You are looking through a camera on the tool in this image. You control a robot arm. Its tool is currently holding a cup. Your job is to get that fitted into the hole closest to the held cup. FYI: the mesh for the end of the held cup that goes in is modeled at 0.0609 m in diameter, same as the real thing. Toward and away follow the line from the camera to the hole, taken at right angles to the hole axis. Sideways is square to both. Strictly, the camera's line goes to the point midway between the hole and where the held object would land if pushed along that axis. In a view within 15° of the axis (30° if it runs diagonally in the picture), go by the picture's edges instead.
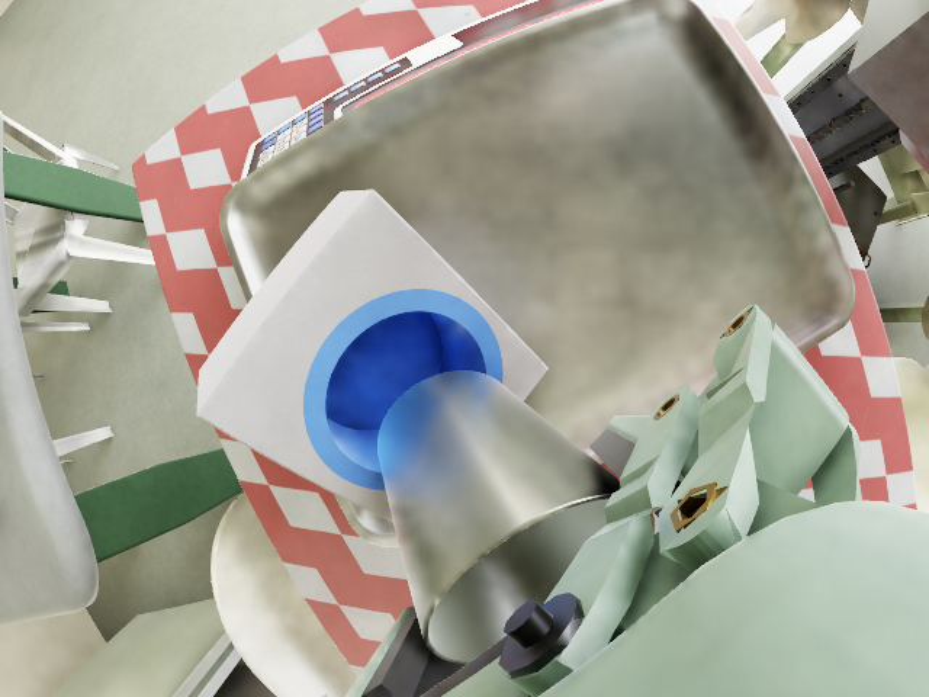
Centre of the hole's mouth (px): (411,397)
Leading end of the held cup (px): (449,435)
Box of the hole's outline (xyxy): [325, 311, 486, 473]
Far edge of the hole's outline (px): (459,443)
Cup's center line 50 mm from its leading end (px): (508,530)
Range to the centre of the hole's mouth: 16.6 cm
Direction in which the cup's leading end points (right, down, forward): [-0.37, -0.41, 0.83]
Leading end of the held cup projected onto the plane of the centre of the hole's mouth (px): (441,427)
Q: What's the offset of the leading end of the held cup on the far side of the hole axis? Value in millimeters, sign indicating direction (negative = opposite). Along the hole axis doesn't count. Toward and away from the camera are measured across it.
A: 19.2
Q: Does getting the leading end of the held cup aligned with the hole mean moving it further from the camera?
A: No
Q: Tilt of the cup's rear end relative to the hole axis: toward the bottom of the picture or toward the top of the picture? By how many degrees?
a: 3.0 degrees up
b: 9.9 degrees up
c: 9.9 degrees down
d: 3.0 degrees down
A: c
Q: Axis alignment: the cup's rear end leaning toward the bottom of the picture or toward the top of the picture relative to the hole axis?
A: Down
